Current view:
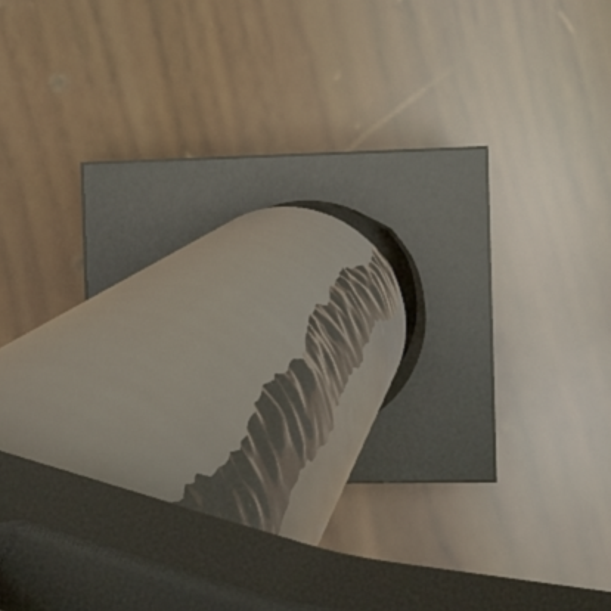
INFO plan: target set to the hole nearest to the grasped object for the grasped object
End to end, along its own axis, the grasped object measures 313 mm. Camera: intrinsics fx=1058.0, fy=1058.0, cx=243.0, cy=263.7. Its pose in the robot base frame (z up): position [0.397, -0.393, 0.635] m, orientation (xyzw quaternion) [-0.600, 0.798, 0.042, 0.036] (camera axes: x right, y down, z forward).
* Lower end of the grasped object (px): (288, 322)
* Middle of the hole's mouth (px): (306, 318)
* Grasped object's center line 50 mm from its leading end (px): (213, 402)
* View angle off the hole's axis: 5.2°
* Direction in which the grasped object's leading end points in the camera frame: [0.27, -0.19, 0.95]

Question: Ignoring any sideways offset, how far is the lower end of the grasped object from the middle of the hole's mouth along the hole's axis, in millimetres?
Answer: Hard to tell from nearly end-on: roughly 0 to 12 mm. A side view would help.
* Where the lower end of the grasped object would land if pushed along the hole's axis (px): (290, 319)

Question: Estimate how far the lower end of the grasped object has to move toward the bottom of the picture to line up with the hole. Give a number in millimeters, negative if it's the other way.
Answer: -0.2

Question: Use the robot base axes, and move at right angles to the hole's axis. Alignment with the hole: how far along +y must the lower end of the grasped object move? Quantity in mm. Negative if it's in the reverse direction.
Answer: -3.1

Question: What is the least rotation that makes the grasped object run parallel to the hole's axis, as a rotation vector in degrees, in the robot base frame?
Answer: [12, 7, 0]

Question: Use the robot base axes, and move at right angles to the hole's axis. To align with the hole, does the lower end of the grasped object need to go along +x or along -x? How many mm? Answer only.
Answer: -x, 0.6 mm

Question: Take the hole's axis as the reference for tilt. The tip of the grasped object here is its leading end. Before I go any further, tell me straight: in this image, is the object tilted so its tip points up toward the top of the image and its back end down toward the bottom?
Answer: Yes

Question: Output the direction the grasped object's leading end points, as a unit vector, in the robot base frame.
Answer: [0.12, -0.20, -0.97]

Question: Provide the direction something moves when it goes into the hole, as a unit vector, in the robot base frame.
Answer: [0.00, 0.00, -1.00]

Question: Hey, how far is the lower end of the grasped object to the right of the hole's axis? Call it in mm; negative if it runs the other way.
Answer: -3.1

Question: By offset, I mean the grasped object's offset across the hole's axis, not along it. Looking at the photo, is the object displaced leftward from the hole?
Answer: Yes

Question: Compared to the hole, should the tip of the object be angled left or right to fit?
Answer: Left.

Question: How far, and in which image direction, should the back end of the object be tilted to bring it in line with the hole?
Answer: 9.3° to the right
